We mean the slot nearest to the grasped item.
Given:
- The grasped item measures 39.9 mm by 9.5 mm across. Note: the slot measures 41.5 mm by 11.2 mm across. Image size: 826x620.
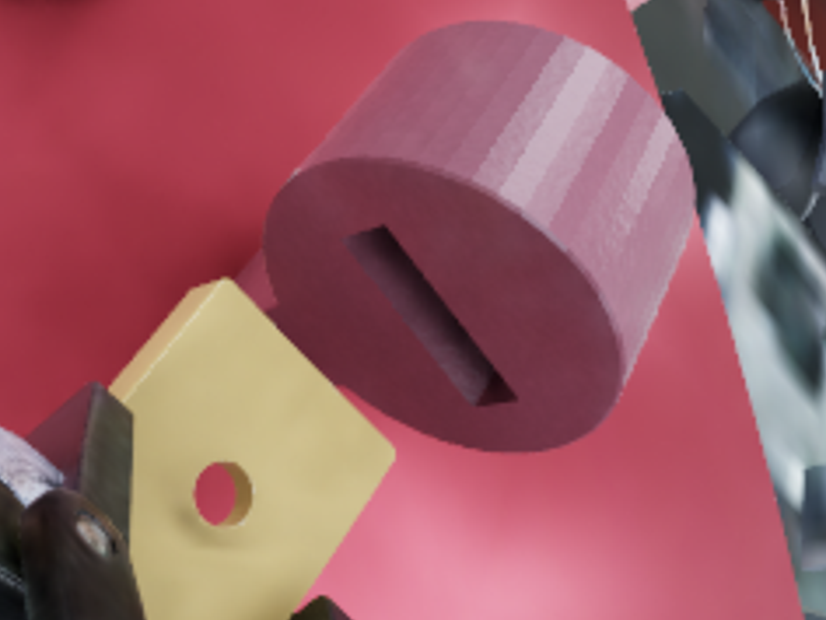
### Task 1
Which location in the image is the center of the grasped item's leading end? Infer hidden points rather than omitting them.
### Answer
[298, 370]

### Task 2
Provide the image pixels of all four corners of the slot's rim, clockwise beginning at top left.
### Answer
[339, 238], [384, 224], [519, 400], [473, 407]

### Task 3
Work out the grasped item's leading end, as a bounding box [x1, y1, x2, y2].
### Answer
[194, 273, 400, 455]

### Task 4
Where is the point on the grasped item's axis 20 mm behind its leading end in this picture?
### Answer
[224, 471]

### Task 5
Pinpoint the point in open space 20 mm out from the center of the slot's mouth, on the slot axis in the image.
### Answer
[376, 405]

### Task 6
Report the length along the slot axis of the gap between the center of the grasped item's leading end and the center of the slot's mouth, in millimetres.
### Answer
28.0

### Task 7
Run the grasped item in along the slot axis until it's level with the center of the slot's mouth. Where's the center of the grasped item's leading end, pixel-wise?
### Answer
[385, 253]

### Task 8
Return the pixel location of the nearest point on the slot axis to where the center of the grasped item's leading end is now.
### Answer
[352, 441]

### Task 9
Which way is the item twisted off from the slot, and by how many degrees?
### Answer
Counterclockwise, 3.0°

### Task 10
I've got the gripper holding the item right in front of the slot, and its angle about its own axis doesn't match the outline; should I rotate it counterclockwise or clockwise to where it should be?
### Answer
Rotate it 3.0° clockwise.

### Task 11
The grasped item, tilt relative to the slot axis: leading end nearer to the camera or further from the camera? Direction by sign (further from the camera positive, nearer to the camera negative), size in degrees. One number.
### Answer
-4.9

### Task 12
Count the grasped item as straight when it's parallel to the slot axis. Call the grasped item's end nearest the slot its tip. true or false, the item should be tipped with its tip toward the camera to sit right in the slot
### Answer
false

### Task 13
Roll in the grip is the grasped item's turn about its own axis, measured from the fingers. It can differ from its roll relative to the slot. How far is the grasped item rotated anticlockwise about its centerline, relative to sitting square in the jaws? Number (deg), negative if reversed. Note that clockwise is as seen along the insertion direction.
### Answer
-0.6

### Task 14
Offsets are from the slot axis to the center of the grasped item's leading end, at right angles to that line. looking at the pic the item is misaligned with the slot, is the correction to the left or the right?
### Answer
to the right

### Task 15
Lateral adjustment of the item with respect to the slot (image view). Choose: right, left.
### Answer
Right

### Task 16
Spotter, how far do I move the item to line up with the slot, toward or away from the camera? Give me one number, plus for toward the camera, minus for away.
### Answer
-8.6 mm
